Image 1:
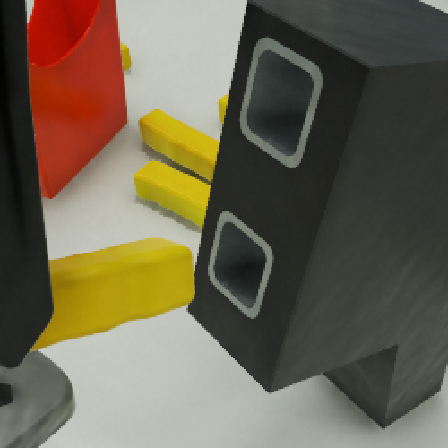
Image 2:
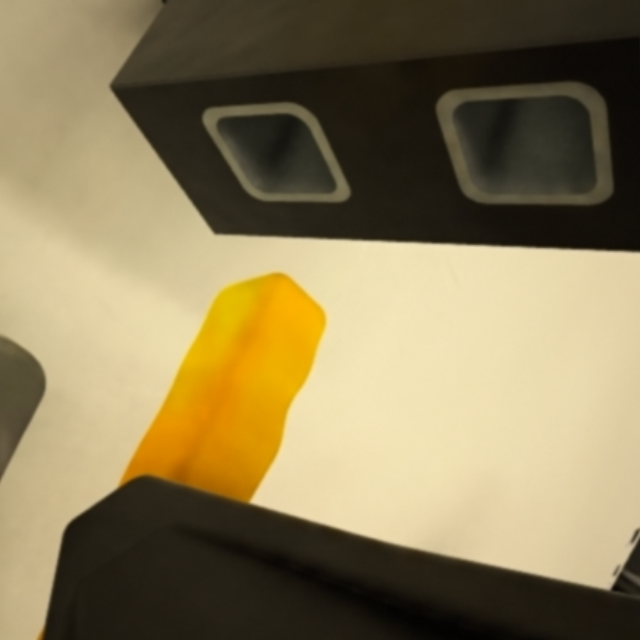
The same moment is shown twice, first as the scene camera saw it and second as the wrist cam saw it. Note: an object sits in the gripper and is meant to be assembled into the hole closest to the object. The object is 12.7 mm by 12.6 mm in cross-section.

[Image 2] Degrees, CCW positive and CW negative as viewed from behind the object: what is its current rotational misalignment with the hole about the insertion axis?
21°

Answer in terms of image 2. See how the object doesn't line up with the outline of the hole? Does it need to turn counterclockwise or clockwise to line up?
clockwise

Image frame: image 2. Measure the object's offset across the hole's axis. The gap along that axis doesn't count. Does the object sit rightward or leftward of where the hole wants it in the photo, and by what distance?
Rightward, 9 mm

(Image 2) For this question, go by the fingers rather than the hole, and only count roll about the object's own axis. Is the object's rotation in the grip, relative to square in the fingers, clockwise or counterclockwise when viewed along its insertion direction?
Counterclockwise

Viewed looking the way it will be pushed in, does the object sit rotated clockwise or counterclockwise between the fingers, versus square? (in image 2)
counterclockwise

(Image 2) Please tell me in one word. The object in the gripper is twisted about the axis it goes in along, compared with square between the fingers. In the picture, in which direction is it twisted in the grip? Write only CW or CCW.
CCW
